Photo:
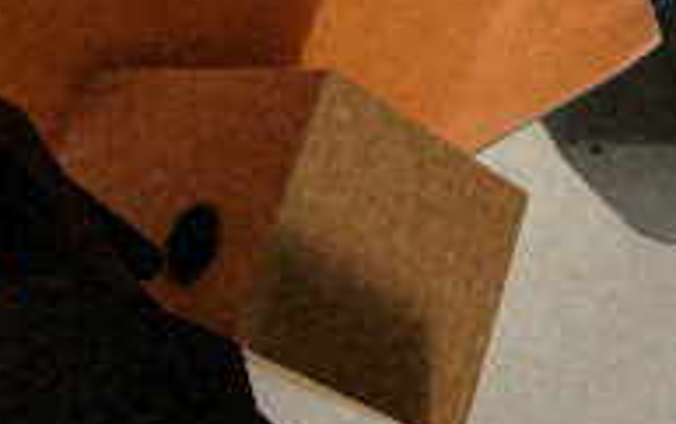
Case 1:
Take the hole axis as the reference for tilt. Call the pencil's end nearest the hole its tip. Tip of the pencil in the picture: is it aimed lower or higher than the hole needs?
lower

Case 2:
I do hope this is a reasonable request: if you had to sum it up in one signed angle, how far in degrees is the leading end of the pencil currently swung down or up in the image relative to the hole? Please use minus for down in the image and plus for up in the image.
-10°

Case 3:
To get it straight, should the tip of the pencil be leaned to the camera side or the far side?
Lean it 11° to the far side.

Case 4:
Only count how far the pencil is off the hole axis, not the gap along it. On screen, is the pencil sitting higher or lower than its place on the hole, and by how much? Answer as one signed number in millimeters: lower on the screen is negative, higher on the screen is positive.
-6 mm

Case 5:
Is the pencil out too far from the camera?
No

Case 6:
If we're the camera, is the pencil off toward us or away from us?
toward us

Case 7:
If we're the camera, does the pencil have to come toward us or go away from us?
away from us
